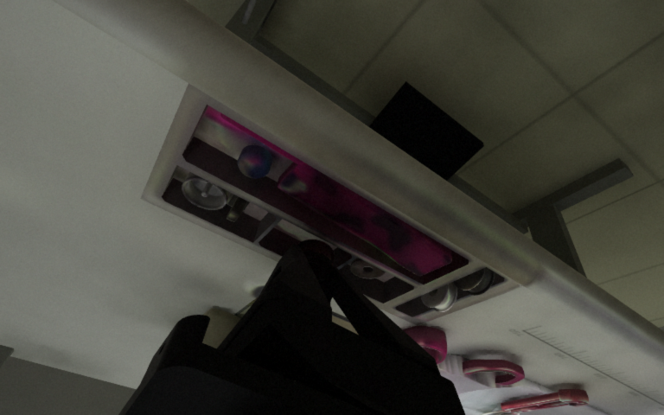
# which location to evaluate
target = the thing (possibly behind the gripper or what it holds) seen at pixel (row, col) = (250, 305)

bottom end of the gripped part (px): (314, 254)
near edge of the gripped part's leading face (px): (317, 239)
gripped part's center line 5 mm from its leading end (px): (312, 261)
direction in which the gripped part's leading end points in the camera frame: [0.09, -0.61, 0.79]
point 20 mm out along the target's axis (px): (298, 283)
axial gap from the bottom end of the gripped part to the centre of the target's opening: 5 mm
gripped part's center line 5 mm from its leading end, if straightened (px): (312, 262)
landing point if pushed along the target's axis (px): (315, 245)

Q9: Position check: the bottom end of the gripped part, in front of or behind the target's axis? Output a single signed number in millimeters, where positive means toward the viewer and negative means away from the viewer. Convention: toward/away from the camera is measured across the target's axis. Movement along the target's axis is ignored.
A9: 6

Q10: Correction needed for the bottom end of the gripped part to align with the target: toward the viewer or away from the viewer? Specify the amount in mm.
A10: 6 mm away

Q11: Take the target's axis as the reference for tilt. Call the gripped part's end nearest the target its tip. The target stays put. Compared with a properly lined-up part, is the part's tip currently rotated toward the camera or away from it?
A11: The tip is rotated 11° away from the camera.

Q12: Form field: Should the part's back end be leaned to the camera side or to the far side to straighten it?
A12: The back end should be leaned 11° to the far side.
